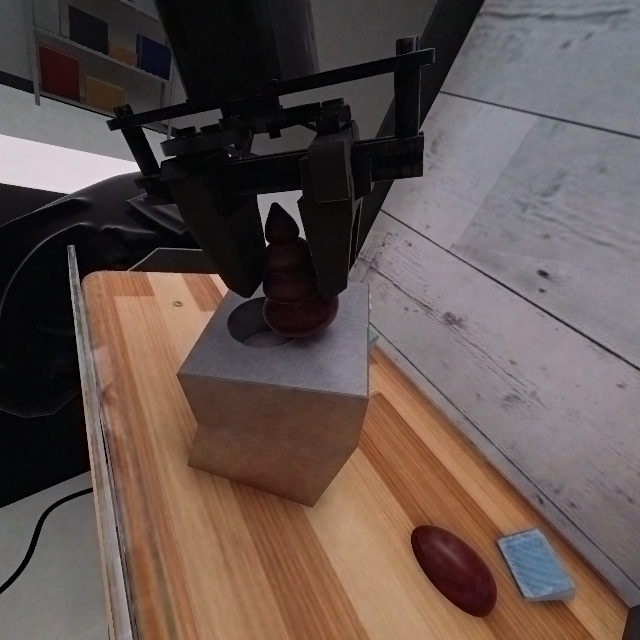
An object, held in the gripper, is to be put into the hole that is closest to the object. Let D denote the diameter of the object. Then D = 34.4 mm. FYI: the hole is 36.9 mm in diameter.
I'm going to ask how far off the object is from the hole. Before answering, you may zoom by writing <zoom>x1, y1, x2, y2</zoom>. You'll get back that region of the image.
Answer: <zoom>190, 150, 490, 450</zoom>
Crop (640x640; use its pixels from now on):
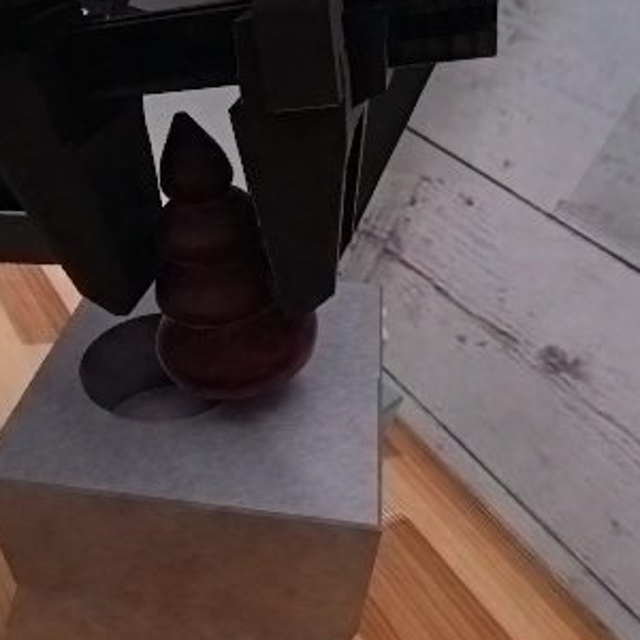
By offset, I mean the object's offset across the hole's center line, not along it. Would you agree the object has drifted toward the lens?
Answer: Yes
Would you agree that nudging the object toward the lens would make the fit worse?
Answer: Yes
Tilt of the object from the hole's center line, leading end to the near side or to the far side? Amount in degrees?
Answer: near side, 6°
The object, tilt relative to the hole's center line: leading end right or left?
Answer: right
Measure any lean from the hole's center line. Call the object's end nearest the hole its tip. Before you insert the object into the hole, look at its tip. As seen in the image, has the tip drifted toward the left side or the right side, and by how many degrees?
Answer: The right side, 12 degrees
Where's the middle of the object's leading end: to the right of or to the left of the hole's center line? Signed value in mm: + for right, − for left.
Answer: 17.3
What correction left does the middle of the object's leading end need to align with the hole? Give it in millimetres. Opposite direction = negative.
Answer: 17.3
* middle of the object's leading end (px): (244, 358)
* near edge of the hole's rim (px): (163, 421)
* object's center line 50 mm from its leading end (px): (183, 127)
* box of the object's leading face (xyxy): [176, 319, 313, 404]
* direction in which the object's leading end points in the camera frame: [0.18, 0.79, 0.58]
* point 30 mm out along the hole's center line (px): (152, 243)
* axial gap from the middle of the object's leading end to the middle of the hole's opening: 3.3 mm
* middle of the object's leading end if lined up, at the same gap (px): (163, 350)
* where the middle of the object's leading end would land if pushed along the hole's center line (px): (244, 370)
